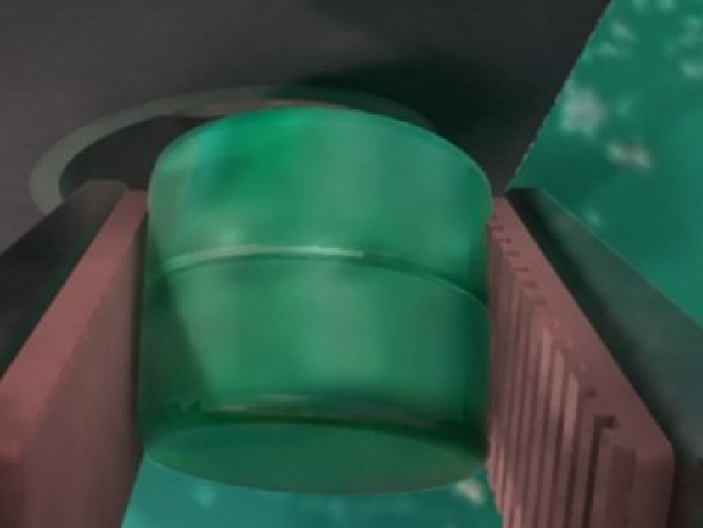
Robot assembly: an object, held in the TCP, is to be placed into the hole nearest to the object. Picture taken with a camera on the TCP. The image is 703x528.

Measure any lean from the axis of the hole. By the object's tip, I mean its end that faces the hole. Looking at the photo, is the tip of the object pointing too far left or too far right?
It's pointing too far right.
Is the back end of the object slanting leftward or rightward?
It slants leftward.
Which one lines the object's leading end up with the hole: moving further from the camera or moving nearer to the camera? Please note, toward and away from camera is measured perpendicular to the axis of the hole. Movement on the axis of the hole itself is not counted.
further
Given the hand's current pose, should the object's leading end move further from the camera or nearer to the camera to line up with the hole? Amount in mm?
further, 13.7 mm
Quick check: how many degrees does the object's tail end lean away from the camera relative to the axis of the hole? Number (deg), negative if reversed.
-5
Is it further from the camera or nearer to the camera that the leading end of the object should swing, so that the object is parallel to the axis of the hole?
nearer
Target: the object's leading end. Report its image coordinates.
(322, 186)
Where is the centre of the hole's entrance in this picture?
(239, 179)
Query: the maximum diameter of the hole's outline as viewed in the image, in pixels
357 px
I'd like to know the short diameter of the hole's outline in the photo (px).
134 px
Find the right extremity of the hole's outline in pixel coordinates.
(413, 157)
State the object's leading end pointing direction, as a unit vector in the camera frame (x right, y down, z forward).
[0.06, -0.96, 0.26]
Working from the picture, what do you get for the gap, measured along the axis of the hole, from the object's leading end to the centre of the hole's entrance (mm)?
7.2 mm
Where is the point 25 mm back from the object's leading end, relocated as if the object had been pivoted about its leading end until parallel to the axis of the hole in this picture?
(358, 449)
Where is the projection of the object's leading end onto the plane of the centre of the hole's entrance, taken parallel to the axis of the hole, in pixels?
(312, 114)
